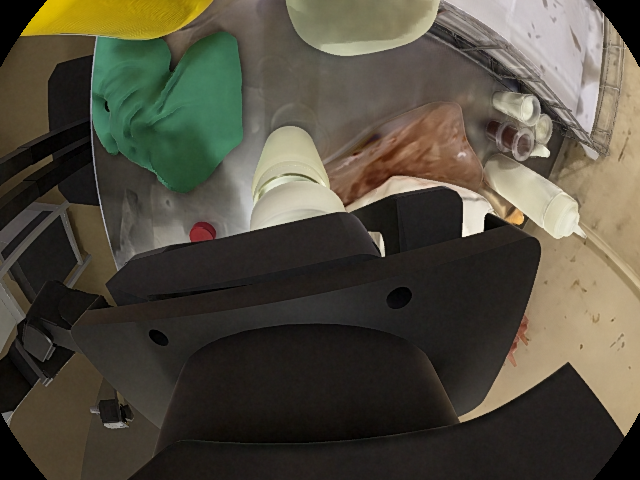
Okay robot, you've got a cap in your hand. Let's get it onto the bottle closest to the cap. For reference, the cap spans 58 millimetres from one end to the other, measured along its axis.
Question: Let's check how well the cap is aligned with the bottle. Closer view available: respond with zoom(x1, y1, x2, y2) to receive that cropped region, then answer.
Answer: zoom(210, 130, 360, 280)
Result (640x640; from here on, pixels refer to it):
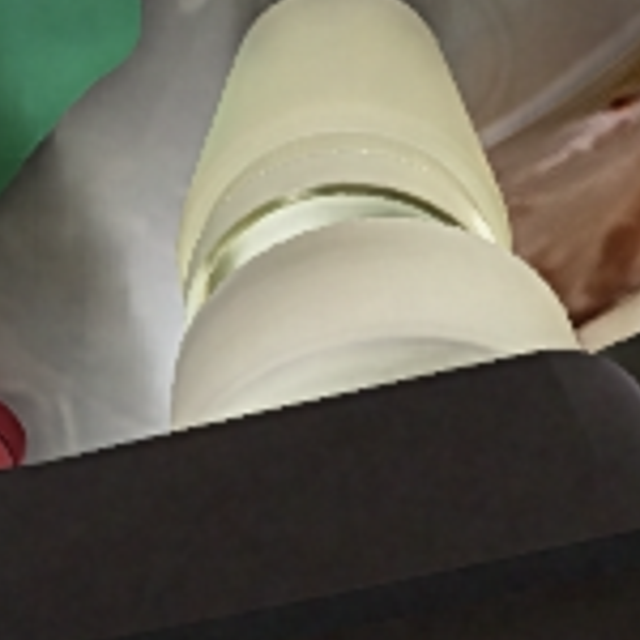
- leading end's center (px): (378, 396)
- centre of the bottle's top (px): (346, 338)
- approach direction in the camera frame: [-0.12, -0.58, 0.81]
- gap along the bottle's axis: 20.9 mm
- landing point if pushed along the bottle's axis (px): (371, 323)

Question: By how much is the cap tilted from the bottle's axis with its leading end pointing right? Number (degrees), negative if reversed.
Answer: -1.6

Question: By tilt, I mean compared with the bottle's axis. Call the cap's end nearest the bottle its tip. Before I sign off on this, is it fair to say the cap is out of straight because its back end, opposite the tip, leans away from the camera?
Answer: Yes

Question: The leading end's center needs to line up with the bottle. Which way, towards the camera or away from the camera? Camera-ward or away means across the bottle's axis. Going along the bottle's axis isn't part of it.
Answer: away
